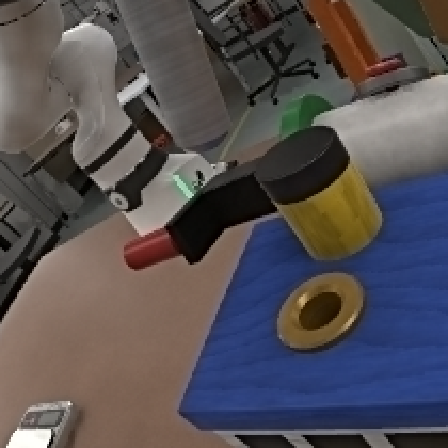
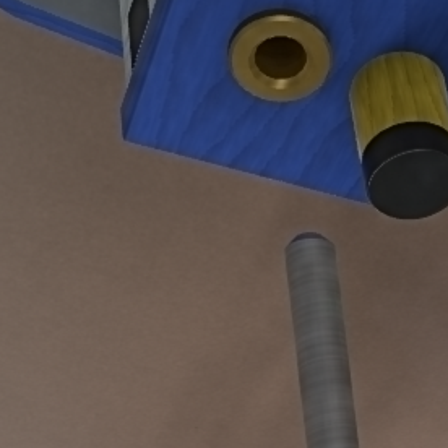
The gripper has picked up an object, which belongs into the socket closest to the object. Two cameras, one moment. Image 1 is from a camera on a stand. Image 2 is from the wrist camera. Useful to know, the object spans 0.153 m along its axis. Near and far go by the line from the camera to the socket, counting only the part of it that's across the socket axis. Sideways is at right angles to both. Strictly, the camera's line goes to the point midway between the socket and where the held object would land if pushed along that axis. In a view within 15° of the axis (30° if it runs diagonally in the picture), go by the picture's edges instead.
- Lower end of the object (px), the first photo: (207, 145)
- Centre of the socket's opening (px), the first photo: (317, 306)
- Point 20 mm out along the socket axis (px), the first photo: (254, 223)
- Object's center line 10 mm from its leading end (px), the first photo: (182, 79)
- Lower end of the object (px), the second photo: (308, 238)
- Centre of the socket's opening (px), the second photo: (281, 62)
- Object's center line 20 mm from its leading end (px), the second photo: (323, 364)
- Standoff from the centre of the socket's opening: 34.1 mm
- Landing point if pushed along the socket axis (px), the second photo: (284, 70)
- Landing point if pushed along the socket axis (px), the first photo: (324, 301)

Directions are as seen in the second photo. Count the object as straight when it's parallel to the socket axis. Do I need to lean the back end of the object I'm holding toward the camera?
Yes.

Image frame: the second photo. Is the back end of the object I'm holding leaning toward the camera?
No.

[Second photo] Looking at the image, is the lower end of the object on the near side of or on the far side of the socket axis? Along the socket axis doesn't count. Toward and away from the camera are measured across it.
Far side

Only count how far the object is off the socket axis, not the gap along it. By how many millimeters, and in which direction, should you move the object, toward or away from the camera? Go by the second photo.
1.5 mm toward the camera

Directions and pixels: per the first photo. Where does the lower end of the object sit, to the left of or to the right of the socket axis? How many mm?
1.6 mm right

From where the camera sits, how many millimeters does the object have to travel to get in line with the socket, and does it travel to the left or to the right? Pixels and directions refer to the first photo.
1.6 mm, to the left
